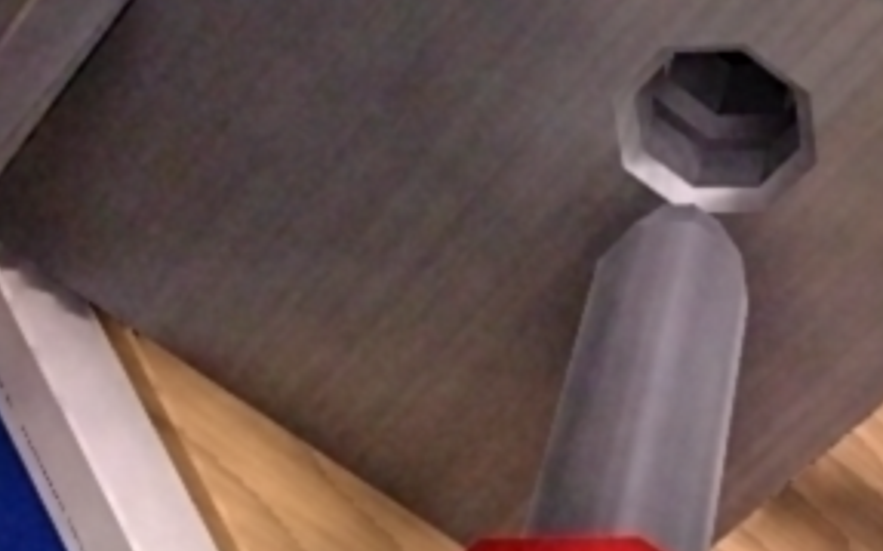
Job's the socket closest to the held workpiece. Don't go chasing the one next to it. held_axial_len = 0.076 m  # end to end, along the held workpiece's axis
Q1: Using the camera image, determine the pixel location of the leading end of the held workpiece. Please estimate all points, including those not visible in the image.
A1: [684, 232]

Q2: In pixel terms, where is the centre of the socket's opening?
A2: [716, 130]

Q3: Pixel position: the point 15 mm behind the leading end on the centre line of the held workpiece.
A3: [648, 399]

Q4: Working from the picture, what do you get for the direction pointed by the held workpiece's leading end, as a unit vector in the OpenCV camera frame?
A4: [0.10, -0.46, 0.88]

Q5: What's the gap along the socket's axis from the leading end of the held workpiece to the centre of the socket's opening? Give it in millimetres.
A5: 1.3 mm

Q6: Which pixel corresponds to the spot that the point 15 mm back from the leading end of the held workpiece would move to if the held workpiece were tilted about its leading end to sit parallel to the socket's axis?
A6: [637, 405]

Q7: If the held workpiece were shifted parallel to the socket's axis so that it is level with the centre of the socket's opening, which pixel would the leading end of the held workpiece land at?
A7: [687, 219]

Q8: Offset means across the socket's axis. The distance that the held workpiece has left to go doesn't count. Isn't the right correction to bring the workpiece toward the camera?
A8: Yes

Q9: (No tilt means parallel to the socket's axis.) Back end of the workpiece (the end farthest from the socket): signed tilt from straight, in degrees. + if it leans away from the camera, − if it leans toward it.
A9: -2°

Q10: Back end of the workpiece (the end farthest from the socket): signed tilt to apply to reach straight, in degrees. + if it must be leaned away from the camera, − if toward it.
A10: 2°

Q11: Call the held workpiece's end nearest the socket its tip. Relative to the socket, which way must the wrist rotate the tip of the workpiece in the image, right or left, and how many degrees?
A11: Right, 2 degrees

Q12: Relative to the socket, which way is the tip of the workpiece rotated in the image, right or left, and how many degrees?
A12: Left, 2 degrees
